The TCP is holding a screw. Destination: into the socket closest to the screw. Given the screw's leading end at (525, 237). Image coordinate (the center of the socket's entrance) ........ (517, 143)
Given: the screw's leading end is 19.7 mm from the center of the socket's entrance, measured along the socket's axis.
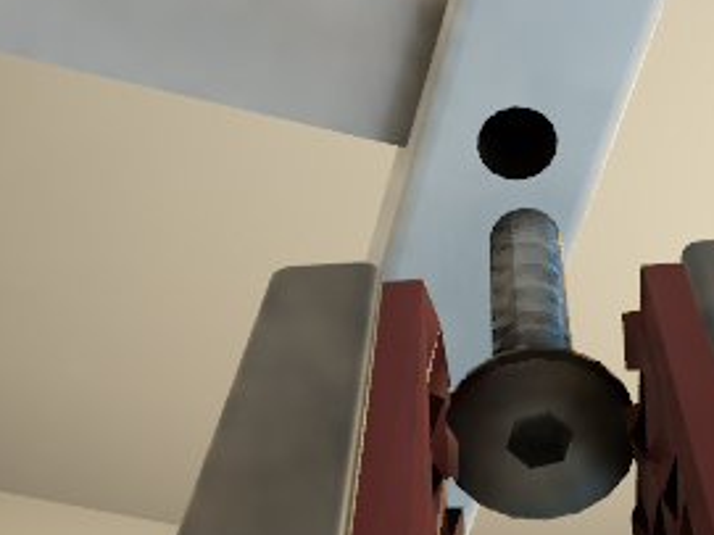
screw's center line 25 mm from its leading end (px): (539, 432)
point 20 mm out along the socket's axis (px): (530, 274)
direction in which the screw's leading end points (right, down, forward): [-0.03, -0.48, 0.88]
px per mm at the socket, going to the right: 12.6
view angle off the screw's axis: 24 degrees
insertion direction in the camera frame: [-0.05, -0.56, 0.82]
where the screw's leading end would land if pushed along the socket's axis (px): (512, 112)
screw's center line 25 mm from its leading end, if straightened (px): (548, 472)
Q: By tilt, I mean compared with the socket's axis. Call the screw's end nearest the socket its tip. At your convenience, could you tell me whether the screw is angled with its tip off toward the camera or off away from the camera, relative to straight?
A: Away
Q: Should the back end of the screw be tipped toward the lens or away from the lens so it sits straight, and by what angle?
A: Away from the lens, 6°
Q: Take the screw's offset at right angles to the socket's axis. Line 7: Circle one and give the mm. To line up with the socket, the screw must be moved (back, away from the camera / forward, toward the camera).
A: Back, away from the camera, 3 mm
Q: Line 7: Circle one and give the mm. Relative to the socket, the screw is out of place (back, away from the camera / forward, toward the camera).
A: Forward, toward the camera, 3 mm
